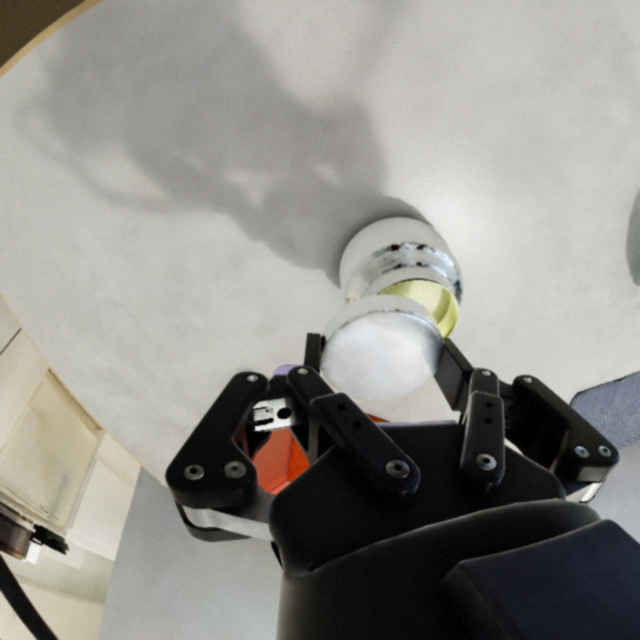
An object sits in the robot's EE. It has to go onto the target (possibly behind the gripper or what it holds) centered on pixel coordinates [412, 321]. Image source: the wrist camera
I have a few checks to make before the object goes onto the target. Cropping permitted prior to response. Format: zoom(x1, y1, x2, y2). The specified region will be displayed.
zoom(250, 240, 520, 510)
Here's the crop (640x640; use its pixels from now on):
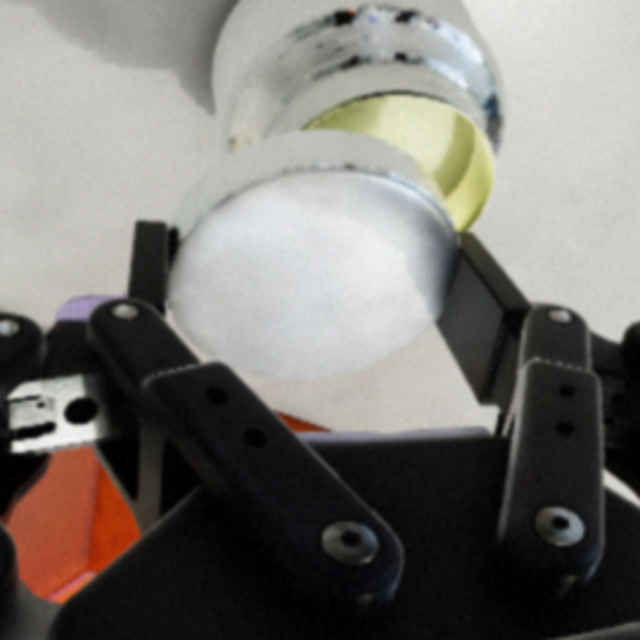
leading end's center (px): (309, 248)
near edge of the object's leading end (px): (276, 133)
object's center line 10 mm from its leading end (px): (315, 280)
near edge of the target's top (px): (365, 95)
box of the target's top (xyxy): [267, 94, 495, 276]
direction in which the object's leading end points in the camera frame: [0.02, -0.61, 0.79]
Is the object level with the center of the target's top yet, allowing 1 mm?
no
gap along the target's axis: 19 mm
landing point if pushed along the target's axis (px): (300, 194)
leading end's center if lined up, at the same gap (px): (399, 246)
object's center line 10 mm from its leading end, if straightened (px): (314, 281)
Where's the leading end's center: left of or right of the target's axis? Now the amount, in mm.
left, 20 mm
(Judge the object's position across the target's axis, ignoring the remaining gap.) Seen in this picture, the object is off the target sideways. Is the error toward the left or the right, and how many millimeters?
Toward the left, 20 mm
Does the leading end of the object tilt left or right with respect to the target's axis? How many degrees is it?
left, 1°
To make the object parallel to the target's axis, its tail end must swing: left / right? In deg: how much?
left, 1°
